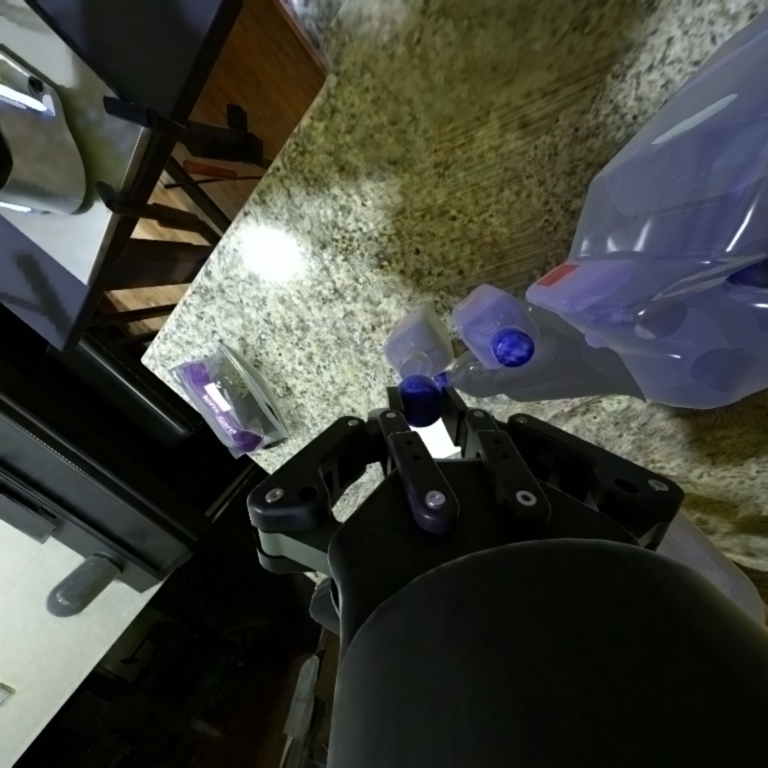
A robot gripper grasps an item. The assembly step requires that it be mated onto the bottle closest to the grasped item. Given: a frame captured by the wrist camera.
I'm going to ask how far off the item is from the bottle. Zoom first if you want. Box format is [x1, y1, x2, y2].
[360, 320, 470, 430]
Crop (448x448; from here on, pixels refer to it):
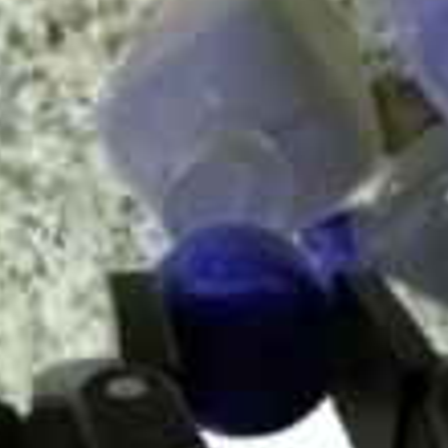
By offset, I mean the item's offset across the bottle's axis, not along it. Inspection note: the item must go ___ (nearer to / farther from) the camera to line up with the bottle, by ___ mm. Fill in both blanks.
Farther from, 7.8 mm
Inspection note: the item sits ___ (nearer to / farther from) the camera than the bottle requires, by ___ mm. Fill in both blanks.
Nearer to, 7.8 mm
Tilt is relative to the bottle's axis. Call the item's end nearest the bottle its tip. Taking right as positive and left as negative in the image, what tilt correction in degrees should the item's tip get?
11°
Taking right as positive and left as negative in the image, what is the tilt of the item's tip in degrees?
-11°
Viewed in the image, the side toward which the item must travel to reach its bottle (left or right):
Left
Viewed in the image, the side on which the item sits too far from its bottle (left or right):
Right
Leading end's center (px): (232, 308)
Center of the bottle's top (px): (222, 215)
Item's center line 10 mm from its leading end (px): (241, 335)
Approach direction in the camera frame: [0.16, -0.42, 0.89]
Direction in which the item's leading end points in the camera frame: [-0.03, -0.39, 0.92]
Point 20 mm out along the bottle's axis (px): (217, 253)
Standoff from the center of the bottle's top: 57.9 mm
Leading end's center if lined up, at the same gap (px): (204, 345)
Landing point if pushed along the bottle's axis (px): (244, 184)
